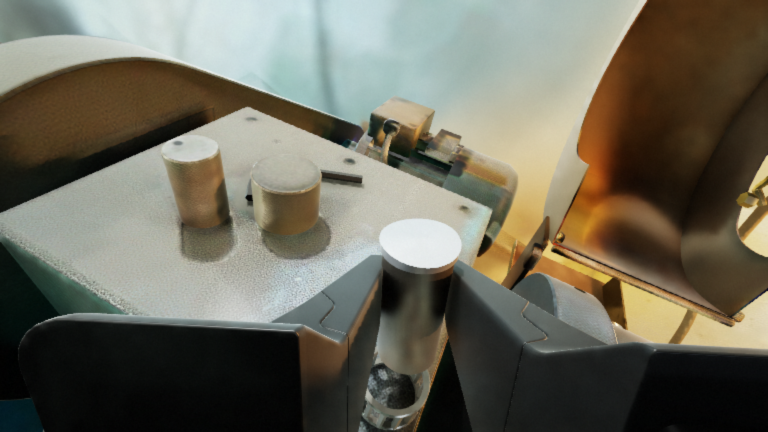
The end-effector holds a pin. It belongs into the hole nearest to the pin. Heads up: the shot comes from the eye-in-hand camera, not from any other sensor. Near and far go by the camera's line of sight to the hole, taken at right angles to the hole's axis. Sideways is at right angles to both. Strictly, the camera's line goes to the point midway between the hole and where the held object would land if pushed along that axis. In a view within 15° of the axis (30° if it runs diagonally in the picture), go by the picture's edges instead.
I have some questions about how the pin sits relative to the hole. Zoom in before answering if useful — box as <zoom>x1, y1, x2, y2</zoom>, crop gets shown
<zoom>260, 182, 510, 432</zoom>
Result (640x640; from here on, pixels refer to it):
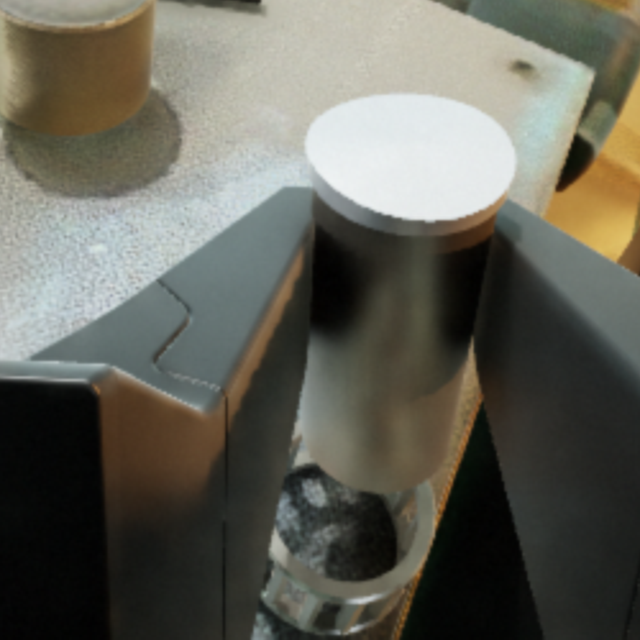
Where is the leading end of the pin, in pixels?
(375, 425)
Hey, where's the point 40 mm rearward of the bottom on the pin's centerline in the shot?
(404, 189)
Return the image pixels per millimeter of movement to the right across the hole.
7.8
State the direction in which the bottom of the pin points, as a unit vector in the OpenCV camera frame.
[-0.04, 0.84, 0.54]
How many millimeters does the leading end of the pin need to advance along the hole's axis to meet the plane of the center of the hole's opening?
7.5 mm
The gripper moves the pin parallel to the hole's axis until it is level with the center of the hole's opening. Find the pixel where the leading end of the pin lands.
(363, 452)
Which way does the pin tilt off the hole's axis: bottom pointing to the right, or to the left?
right
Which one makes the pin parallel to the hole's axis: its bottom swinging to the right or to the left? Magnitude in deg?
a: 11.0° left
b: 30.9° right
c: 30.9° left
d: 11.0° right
a
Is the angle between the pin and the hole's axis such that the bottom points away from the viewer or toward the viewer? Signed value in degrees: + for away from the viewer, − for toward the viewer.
-4.7
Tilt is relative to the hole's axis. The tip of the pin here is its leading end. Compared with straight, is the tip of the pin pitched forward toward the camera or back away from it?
The tip is pitched forward toward the camera.
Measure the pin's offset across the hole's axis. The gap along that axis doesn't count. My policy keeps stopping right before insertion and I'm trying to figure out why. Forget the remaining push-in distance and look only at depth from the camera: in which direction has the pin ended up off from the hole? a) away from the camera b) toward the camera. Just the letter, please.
a
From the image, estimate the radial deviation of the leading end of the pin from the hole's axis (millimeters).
6.9 mm
